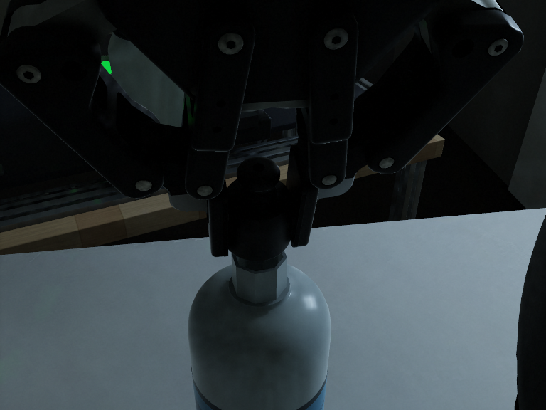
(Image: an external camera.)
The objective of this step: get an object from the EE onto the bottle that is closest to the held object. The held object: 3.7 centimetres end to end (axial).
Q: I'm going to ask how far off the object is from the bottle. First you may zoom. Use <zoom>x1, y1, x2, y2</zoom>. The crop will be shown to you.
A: <zoom>150, 120, 330, 300</zoom>
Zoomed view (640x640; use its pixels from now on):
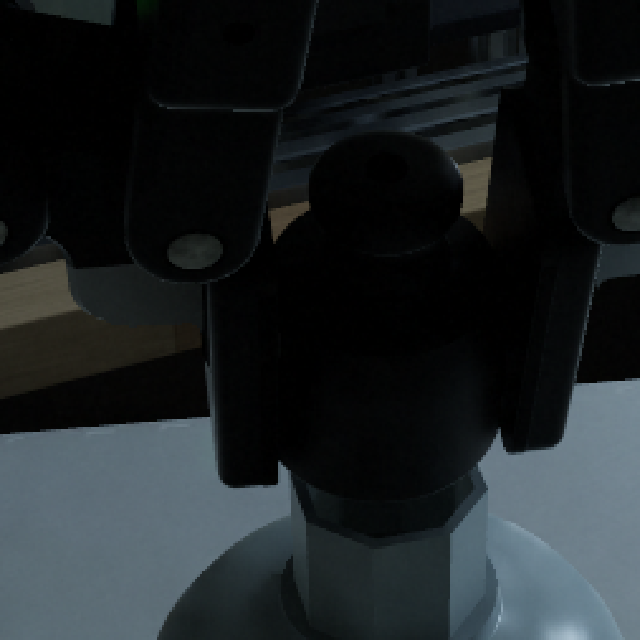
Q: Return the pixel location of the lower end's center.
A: [378, 411]
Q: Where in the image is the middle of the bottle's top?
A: [388, 480]
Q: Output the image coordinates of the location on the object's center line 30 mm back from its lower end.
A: [385, 217]
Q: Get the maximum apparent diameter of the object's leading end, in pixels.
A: 244 px
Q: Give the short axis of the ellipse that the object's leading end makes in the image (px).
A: 184 px
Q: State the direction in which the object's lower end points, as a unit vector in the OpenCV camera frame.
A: [-0.04, 0.70, 0.71]
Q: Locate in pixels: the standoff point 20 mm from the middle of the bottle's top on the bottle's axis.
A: [387, 337]
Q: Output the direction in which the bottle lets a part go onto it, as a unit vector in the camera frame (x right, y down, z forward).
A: [-0.01, 0.82, 0.58]
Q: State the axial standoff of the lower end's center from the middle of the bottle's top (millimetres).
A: 6.1 mm
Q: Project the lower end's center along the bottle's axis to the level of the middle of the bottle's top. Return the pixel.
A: [379, 453]
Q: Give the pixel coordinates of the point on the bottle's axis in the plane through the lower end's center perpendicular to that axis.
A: [387, 438]
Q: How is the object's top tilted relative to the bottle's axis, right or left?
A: Right
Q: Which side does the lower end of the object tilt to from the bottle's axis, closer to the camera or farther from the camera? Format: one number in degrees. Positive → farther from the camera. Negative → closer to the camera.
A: 11
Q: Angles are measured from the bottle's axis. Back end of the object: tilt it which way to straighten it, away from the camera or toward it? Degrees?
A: Away from the camera, 11°
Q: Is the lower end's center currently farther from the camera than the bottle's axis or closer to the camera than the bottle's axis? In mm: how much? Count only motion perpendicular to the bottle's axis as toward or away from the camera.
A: Farther, 4.8 mm
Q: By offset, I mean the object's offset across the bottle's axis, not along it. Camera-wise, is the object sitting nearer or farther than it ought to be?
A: farther
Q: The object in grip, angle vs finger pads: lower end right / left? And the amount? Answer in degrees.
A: 0°
